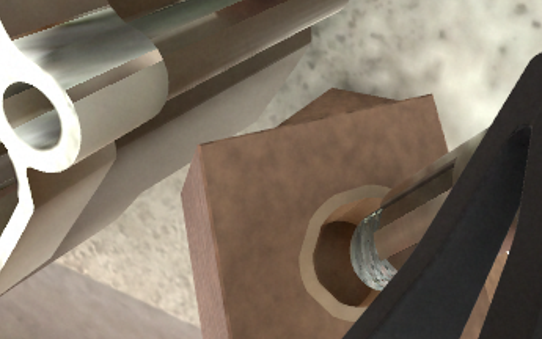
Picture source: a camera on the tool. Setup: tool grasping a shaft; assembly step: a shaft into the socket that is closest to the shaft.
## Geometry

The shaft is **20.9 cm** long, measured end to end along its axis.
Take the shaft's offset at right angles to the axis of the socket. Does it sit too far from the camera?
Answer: Yes.
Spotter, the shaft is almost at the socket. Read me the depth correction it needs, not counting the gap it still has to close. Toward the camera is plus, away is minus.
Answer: +2.9 mm
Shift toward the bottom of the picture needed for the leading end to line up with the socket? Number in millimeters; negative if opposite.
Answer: -1.8
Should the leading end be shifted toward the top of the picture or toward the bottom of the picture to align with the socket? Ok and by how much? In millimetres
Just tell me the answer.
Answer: 1.8 mm up
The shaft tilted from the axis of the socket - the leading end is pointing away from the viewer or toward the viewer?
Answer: toward
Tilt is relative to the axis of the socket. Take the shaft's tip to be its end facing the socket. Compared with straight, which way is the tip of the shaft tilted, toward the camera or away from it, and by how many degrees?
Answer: Toward the camera, 11.0°
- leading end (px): (385, 250)
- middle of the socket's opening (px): (366, 250)
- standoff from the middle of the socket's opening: 2.2 mm
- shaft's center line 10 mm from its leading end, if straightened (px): (399, 243)
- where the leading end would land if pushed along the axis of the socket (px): (382, 251)
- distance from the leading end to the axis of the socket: 3.4 mm
